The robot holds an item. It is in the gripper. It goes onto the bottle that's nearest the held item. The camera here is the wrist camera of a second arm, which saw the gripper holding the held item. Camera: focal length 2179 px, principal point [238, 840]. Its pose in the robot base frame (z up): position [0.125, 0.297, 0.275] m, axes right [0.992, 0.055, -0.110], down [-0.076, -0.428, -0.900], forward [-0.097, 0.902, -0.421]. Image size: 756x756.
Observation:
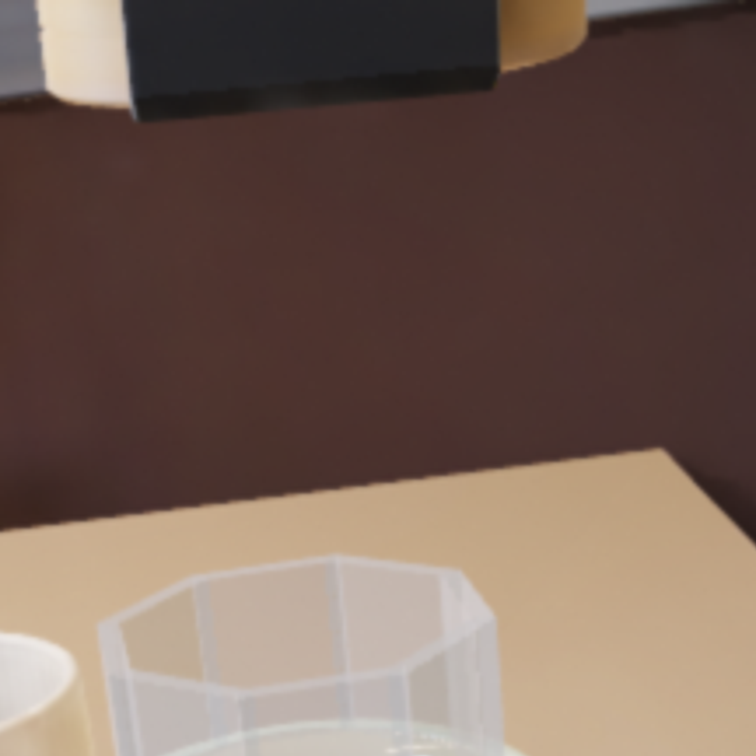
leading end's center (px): [315, 66]
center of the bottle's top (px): [291, 620]
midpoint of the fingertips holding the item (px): [287, 3]
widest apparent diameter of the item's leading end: 541 px
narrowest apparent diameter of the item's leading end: 57 px
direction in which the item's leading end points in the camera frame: [0.09, 0.90, 0.42]
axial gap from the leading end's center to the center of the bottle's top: 33 mm
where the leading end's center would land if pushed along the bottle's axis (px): [362, 593]

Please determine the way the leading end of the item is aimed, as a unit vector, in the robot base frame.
[-0.01, 0.00, -1.00]

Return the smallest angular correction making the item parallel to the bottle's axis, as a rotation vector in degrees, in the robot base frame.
[0, -1, 0]

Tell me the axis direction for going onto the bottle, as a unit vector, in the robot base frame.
[0.00, 0.00, -1.00]

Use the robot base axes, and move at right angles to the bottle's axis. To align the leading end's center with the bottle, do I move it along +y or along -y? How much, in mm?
4 mm -y

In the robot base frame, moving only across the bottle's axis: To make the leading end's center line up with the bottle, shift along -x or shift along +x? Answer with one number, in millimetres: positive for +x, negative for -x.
-4

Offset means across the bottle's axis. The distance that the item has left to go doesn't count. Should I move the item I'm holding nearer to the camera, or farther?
I should move it nearer.

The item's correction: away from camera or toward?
Toward the camera.
